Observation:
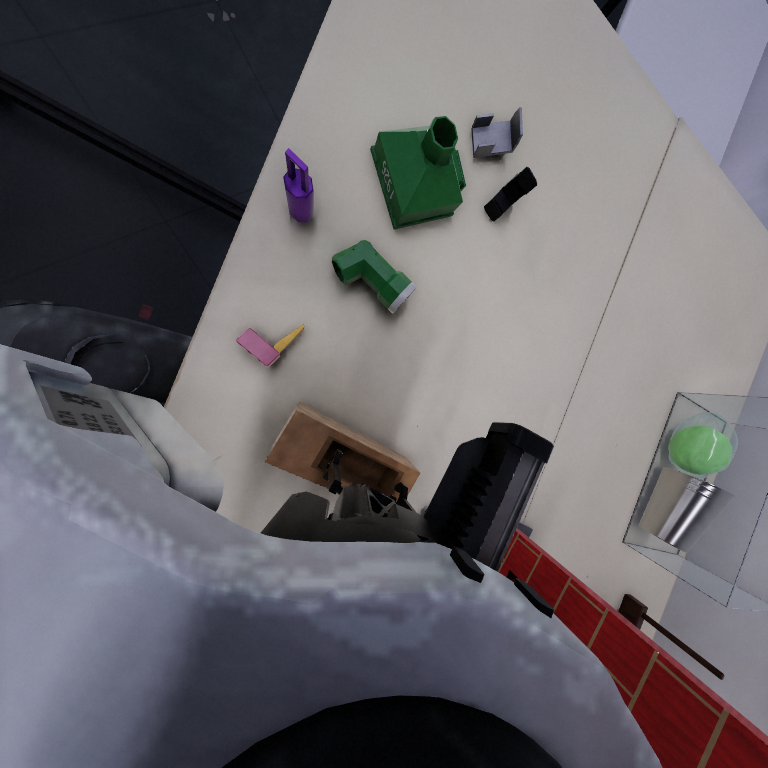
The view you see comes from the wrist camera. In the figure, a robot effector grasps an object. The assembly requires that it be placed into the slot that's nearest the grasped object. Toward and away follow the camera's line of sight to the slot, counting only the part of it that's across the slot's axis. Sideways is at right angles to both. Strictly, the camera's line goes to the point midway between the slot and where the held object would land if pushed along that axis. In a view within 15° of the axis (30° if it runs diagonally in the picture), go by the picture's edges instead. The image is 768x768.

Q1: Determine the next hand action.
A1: Tilt the object's rear end 9 degrees farther from the camera, pivoting on its leading end. Shift the object 3.6 mm closer to the camera. Then push it straight in.
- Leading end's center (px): [364, 476]
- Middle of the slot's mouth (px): [360, 469]
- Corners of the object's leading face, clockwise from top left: [333, 452], [399, 486], [393, 499], [325, 466]
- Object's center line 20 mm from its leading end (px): [368, 485]
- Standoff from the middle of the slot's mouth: 5.9 mm
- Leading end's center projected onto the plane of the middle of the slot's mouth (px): [362, 473]
